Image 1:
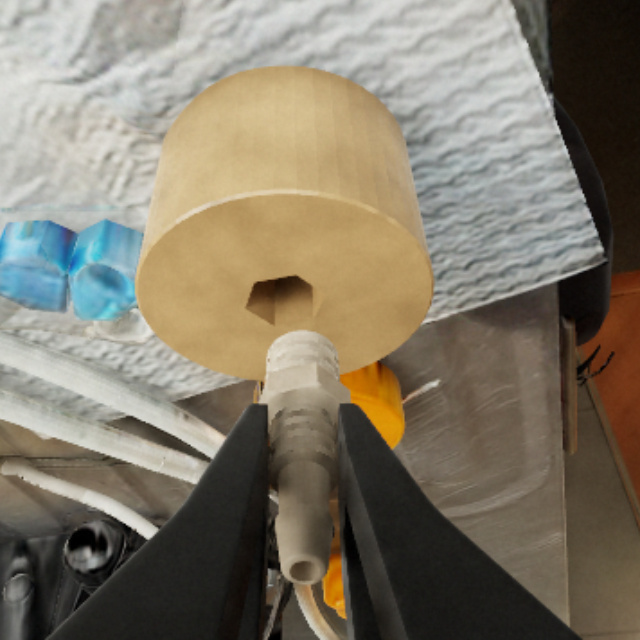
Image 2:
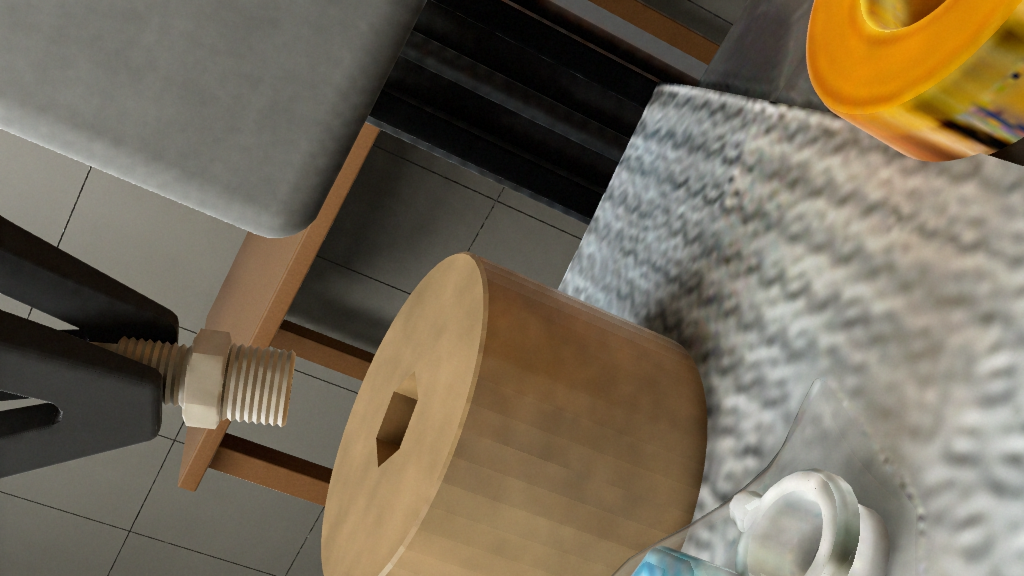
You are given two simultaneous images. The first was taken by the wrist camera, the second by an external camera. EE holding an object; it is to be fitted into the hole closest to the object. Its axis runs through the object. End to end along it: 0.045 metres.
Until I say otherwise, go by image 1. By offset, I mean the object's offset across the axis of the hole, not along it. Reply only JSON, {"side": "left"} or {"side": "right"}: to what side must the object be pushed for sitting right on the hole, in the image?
{"side": "left"}
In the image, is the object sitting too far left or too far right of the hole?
Right
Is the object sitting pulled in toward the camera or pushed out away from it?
Pulled in toward the camera, 5.3 mm.
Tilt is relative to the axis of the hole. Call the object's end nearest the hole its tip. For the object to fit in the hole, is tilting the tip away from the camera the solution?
No
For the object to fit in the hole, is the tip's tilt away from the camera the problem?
Yes
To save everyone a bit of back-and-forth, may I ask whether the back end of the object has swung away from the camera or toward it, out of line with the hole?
Toward
